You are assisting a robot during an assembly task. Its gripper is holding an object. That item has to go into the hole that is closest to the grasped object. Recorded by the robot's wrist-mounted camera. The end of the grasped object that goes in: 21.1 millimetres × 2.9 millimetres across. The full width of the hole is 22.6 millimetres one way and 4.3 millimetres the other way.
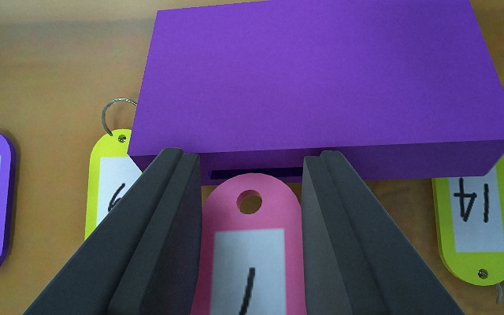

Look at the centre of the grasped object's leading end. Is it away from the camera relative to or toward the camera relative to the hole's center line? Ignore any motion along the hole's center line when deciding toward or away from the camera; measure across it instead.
toward

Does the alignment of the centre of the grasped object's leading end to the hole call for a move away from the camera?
yes

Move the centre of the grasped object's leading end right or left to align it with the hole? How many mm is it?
right, 1.7 mm

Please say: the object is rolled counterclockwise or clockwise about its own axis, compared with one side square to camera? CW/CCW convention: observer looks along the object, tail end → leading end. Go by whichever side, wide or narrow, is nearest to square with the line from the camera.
counterclockwise

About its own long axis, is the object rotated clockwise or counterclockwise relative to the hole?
counterclockwise

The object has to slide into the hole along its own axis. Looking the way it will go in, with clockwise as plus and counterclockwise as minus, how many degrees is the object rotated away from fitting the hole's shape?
-4.7°
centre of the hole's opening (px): (259, 173)
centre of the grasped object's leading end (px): (251, 175)
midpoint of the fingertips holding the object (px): (251, 206)
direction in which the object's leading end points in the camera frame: [0.02, -0.88, 0.47]
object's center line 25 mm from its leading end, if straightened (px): (247, 299)
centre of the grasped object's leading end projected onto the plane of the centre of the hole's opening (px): (251, 169)
